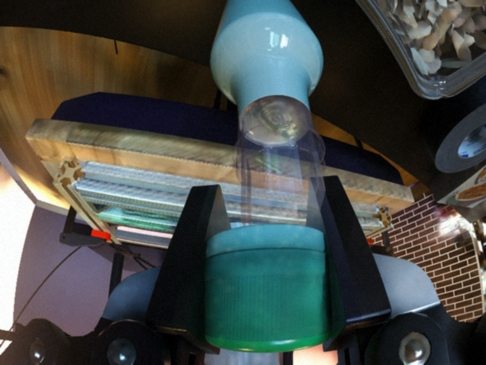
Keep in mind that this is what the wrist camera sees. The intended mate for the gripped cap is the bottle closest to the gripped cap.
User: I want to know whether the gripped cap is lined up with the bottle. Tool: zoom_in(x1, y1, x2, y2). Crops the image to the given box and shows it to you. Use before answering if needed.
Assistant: zoom_in(170, 145, 390, 365)
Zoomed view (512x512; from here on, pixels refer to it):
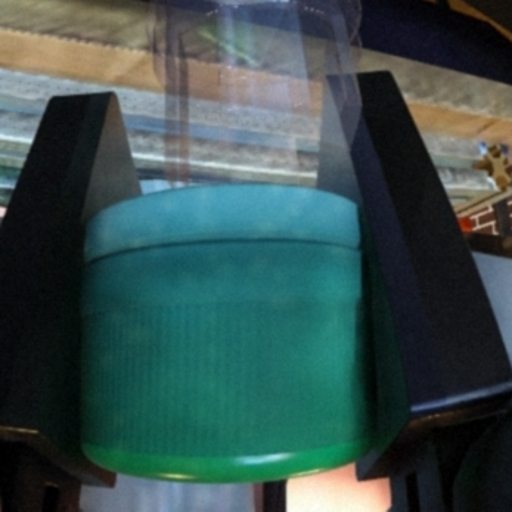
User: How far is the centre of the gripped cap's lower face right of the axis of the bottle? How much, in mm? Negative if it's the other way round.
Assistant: -4
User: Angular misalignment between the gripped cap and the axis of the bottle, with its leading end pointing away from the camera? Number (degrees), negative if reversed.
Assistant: +3
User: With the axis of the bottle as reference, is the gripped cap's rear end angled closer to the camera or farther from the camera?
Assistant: Closer
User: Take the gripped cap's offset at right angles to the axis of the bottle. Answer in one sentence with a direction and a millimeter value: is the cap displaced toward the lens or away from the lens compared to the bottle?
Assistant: It is displaced 2 mm toward the lens.
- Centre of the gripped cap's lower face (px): (225, 235)
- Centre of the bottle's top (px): (268, 182)
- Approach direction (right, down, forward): [0.01, -0.86, 0.51]
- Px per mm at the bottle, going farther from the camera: 3.4
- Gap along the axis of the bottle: 6 mm
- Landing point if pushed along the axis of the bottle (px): (224, 179)
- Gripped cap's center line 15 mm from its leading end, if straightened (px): (228, 399)
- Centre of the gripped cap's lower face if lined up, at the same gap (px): (271, 236)
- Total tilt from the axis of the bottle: 3°
